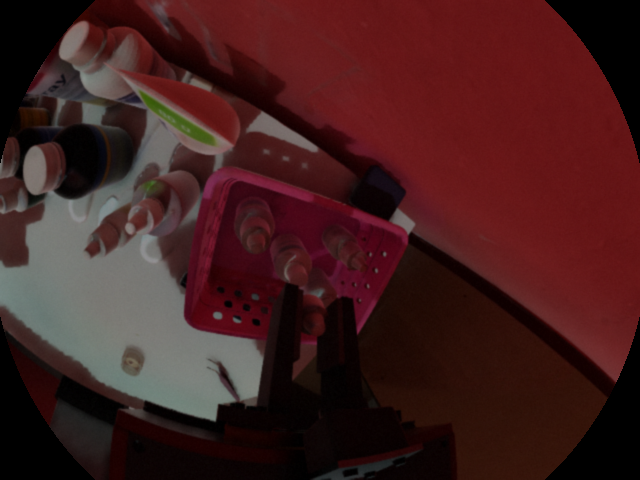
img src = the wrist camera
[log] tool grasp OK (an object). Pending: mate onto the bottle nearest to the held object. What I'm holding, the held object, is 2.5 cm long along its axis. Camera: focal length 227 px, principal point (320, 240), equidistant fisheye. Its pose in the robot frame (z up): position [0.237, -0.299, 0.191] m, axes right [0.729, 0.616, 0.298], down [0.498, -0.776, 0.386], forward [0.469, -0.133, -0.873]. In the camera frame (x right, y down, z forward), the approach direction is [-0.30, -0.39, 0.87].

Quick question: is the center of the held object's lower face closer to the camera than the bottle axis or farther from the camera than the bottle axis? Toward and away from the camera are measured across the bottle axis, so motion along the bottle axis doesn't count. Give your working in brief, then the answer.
Leading end at (306, 309), bottle at (299, 280)
Gap along the axis ≈ 34.2 mm
Pushed straight on, it lands at (294, 278)
Its miss has a component of 2.9 px closer to the camera
Scale that way ≈ 1.15 px/mm
Offset = 2.9 / 1.15 = 2.5 mm
So: closer
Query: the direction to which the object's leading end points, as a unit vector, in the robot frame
[0.20, -0.19, -0.96]
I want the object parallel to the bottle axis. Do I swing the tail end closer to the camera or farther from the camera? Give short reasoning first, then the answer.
Leading end at (306, 309)
20 mm back along its center line: (315, 325)
If it were straight, that would be at (316, 333)
The difference has a component of 6.9 px closer to the camera
At about 1.27 px/mm, that's 6.9 / 1.27 = 5.4 mm
Its tail end leans asin(5.4 / 20) = 16° that way, so its leading end points farther from the camera
So: farther
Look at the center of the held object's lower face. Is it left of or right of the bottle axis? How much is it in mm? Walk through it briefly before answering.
Leading end at (306, 309), bottle at (299, 280)
Gap along the axis ≈ 34.2 mm
Pushed straight on, it lands at (294, 278)
Its miss has a component of 3.6 px left
Scale that way ≈ 1.41 px/mm
Offset = 3.6 / 1.41 = 2.6 mm
So: 2.6 mm left
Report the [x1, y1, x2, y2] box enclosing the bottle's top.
[290, 272, 308, 287]
